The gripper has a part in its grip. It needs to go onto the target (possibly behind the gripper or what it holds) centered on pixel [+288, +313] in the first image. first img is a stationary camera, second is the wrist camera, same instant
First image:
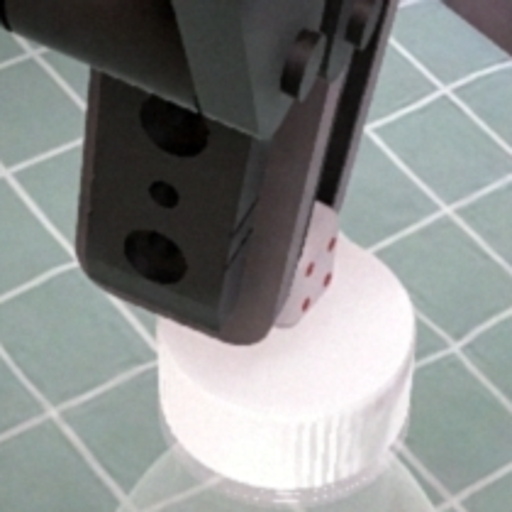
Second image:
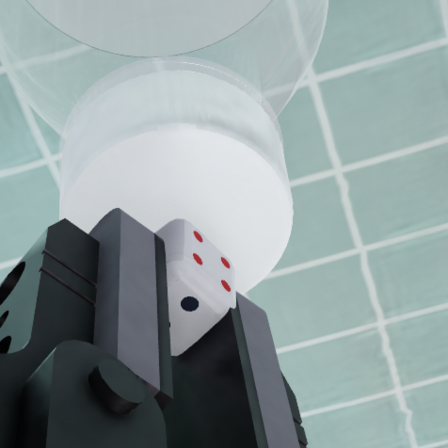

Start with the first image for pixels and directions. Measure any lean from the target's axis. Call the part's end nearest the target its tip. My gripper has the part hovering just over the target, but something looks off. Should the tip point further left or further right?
Further right.
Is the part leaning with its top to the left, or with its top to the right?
Top to the right
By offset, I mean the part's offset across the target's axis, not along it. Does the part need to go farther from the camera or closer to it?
Farther from the camera, by 0.6 mm.
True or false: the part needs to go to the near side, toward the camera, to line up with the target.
False
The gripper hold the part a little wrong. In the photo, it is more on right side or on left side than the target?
Left side
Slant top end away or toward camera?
toward
